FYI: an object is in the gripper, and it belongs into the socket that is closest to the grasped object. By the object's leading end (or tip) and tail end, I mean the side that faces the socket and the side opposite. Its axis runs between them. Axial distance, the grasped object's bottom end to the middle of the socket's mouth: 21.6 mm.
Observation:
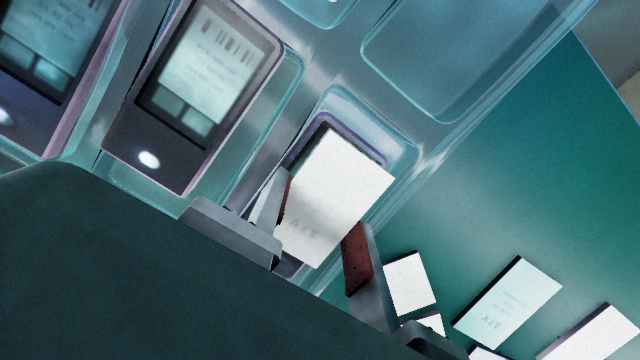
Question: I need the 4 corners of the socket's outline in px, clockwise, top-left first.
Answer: [324, 118], [383, 164], [312, 247], [254, 210]

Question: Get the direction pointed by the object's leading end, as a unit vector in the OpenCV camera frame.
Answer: [-0.06, -0.36, 0.93]

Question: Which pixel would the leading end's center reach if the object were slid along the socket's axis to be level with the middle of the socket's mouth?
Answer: [319, 188]

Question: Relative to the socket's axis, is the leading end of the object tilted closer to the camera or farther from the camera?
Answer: closer

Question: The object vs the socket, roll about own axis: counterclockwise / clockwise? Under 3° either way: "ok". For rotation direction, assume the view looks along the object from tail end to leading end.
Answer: ok
